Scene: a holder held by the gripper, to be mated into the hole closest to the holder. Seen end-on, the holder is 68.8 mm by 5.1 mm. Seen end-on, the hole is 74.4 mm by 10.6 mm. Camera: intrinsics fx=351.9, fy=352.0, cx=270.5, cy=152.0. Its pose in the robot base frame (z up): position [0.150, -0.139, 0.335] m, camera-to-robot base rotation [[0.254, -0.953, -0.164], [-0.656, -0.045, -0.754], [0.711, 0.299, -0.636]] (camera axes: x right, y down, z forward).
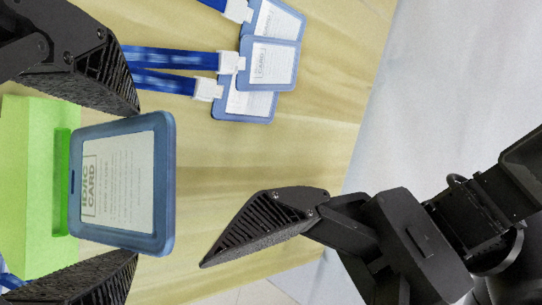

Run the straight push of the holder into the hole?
Yes. It's lined up and straight, so guide it straight in.

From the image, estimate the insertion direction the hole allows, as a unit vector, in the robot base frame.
[-0.35, 0.00, -0.94]

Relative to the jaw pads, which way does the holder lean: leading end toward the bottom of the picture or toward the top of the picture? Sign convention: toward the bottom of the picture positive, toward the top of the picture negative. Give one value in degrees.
0

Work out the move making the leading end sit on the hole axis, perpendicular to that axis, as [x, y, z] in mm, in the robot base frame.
[0.2, 0.7, -0.1]
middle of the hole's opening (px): (61, 181)
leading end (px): (71, 182)
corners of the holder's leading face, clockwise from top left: (69, 135), (77, 136), (74, 228), (66, 229)
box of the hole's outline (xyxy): [51, 126, 70, 238]
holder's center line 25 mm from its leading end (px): (88, 182)
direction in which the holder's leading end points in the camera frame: [-0.77, 0.05, 0.63]
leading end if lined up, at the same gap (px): (70, 181)
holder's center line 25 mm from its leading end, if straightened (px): (87, 182)
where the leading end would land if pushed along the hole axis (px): (62, 181)
